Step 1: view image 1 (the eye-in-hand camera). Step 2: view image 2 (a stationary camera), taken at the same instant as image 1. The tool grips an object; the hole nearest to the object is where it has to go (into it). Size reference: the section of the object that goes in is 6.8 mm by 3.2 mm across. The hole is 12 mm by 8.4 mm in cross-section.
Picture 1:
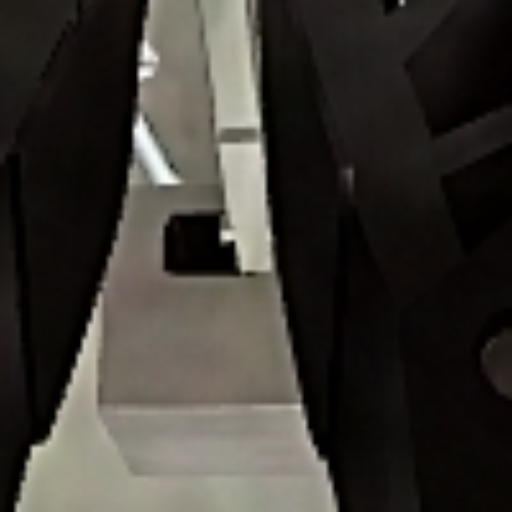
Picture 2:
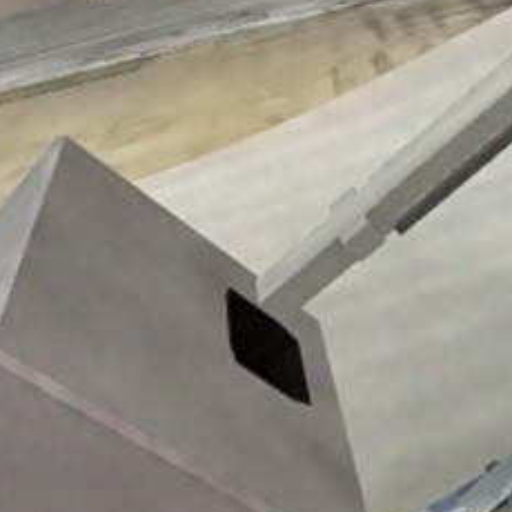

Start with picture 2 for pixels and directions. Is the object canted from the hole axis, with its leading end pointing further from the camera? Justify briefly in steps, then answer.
If it were straight, the object would be seen about 71° from end-on
It's seen about 74° from end-on
Its tail end leans 74 - 71 = 3° further from the camera, so its leading end points nearer to the camera
Final answer: No
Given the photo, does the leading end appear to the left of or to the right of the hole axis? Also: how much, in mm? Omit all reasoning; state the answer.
2.5 mm left
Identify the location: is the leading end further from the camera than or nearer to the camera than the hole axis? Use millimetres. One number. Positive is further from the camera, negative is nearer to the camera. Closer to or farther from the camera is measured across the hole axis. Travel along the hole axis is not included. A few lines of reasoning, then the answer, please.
Picture 2: leading end at (268, 301), hole at (267, 345)
Picture 1: leading end at (255, 262), hole at (214, 243)
Let g be the gap along the axis, d the offset away from picture 2's camera, and s the offset to the right in picture 2
s ≈ -2.5 mm
In picture 2 it looks 2.7 mm out along the axis: 0.93 g + 0.36 d + 0.01 s = 2.7
In picture 1 it looks 4.4 mm across the axis (right is positive): -0.82 d + 0.57 s = 4.4
Solving: g = 5.7 mm, d = -7.1 mm
Final answer: -7.1
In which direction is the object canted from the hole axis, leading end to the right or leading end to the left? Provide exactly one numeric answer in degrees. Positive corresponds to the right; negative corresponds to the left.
-5
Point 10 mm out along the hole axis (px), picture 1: (208, 212)
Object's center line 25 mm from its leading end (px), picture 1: (242, 159)
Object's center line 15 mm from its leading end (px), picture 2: (409, 181)
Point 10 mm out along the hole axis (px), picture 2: (341, 270)
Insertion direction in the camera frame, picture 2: [-0.69, 0.67, 0.27]
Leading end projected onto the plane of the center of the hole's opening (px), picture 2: (224, 347)
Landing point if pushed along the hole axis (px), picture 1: (257, 278)
